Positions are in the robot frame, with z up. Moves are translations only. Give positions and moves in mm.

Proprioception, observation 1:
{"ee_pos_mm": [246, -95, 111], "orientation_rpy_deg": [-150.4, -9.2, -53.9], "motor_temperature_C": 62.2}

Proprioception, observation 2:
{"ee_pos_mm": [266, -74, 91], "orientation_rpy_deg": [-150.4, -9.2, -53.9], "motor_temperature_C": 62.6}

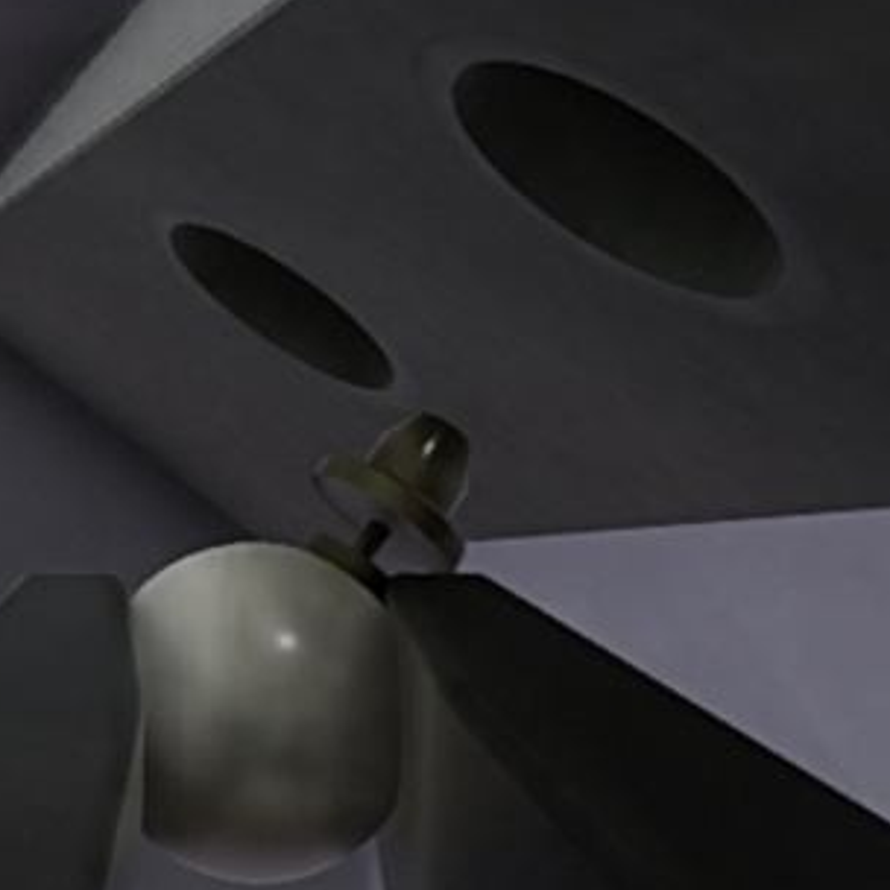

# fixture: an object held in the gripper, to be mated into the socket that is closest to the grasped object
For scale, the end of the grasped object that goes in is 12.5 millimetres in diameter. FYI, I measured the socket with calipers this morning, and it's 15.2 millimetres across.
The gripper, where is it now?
[266, -74, 91]
